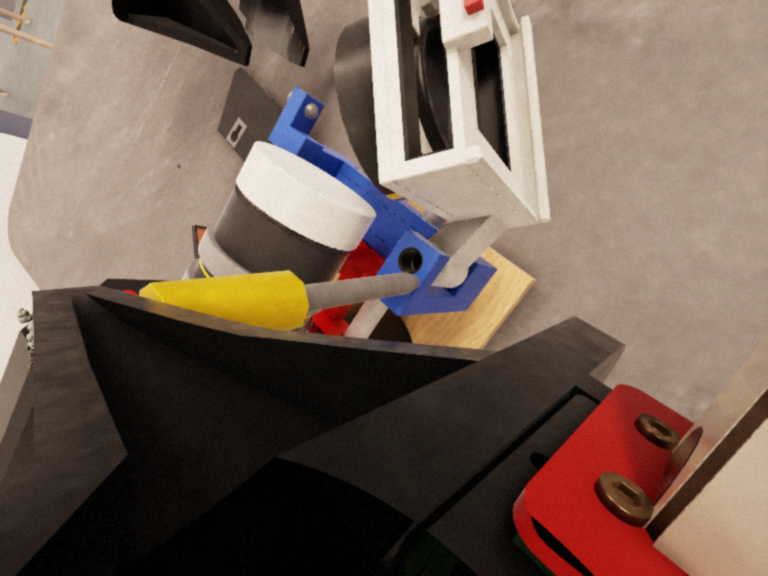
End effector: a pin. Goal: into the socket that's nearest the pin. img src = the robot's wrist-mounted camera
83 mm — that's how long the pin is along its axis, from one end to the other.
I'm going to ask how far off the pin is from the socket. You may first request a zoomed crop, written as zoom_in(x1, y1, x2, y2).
zoom_in(350, 220, 470, 340)
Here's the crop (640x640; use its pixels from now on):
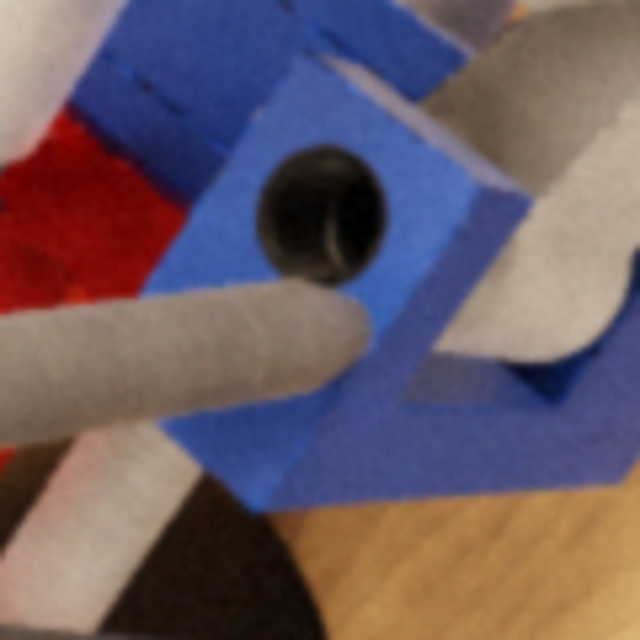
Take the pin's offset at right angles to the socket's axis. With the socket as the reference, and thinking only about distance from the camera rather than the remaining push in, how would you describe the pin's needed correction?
Further from the camera
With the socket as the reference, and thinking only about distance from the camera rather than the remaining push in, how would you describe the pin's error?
Closer to the camera than the target
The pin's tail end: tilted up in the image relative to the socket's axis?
no
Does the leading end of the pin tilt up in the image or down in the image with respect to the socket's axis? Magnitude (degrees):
up, 8°
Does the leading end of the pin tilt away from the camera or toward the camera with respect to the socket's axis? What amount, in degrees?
toward, 11°
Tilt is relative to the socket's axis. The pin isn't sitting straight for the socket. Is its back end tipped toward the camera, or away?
Away
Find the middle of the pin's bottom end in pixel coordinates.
(347, 328)
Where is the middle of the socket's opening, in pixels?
(321, 217)
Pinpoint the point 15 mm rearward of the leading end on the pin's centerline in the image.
(191, 352)
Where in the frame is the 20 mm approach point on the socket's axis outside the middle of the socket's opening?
(164, 192)
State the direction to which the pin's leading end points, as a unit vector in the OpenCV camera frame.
[0.66, -0.10, 0.75]
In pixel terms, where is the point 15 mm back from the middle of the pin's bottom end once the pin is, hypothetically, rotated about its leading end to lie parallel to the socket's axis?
(234, 320)
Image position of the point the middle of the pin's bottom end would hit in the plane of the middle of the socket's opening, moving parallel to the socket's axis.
(358, 328)
